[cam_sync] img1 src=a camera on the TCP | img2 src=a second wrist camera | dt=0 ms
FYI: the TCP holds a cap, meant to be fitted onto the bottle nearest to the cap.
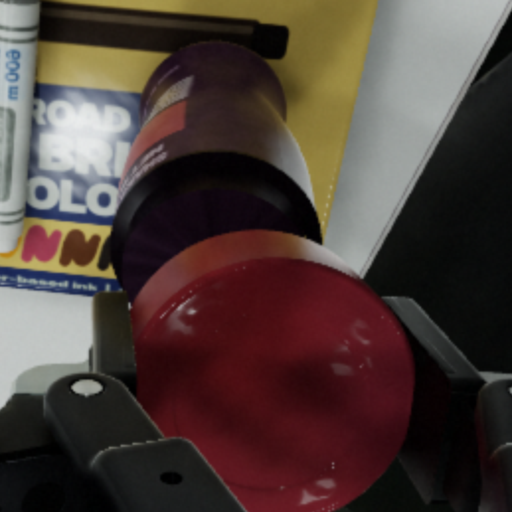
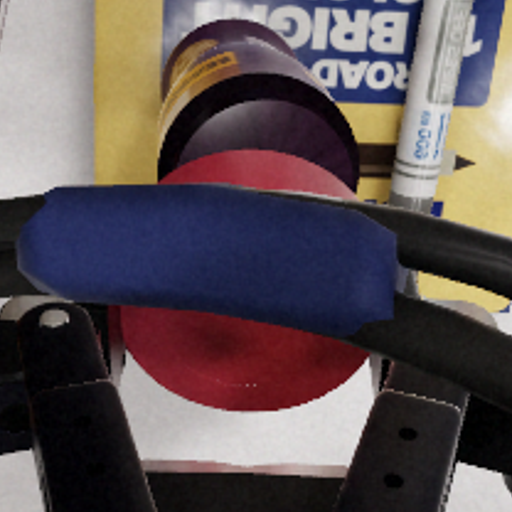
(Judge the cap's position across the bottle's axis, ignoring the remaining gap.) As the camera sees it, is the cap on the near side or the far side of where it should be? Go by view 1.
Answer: the near side

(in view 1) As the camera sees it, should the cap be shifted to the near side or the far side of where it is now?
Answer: the far side

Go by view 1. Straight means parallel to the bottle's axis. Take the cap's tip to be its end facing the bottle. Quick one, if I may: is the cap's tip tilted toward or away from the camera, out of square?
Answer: Away

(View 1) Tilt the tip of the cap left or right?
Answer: Right

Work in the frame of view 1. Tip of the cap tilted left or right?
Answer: Left

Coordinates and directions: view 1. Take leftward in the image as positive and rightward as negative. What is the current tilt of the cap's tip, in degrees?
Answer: 7°

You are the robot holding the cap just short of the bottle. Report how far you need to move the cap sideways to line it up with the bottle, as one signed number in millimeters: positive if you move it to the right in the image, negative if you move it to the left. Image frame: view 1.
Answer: -6.4 mm

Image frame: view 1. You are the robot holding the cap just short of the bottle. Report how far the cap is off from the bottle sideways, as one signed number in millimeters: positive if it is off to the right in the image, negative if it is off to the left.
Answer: +6.4 mm
